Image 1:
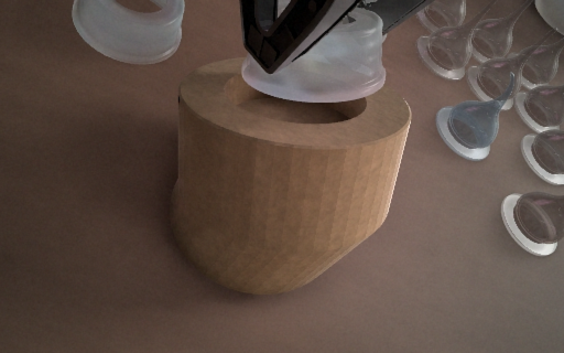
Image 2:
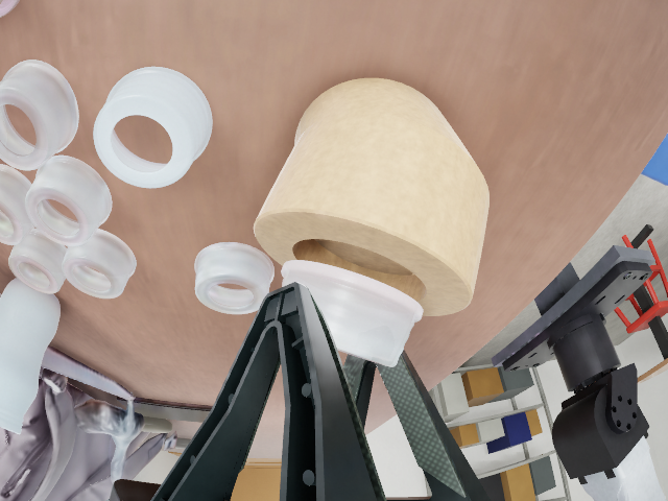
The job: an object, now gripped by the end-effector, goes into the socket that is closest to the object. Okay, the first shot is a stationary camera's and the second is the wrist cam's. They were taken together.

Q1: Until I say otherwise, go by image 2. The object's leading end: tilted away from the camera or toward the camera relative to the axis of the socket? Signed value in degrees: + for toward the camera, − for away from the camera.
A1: 4

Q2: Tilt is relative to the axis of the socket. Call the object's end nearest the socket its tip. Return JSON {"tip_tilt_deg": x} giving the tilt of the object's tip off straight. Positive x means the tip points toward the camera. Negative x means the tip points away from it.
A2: {"tip_tilt_deg": 4}

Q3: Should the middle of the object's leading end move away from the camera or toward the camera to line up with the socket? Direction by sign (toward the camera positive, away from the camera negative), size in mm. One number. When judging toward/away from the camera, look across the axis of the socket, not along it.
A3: -4.6

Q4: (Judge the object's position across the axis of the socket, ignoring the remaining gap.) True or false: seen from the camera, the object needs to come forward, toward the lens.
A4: False
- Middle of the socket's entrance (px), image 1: (295, 93)
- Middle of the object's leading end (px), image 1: (313, 74)
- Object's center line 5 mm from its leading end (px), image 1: (314, 59)
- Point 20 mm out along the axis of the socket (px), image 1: (303, 30)
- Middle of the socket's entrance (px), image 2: (358, 275)
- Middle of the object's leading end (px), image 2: (352, 290)
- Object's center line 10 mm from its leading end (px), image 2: (341, 321)
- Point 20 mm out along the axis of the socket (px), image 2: (336, 333)
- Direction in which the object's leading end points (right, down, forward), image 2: [0.33, -0.90, 0.28]
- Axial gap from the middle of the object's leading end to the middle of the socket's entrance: 6.6 mm
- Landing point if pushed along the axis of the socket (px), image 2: (359, 270)
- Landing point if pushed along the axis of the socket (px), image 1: (310, 94)
